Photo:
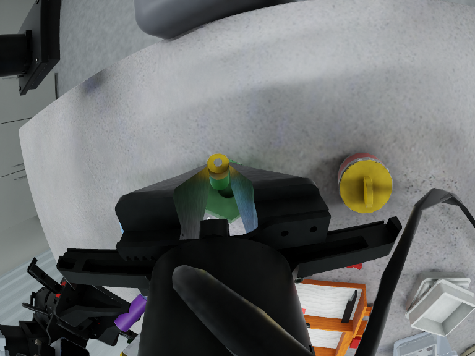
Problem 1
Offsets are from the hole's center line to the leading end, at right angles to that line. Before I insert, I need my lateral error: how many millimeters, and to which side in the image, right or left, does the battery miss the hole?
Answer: 7 mm, left

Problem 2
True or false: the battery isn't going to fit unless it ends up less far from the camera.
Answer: True
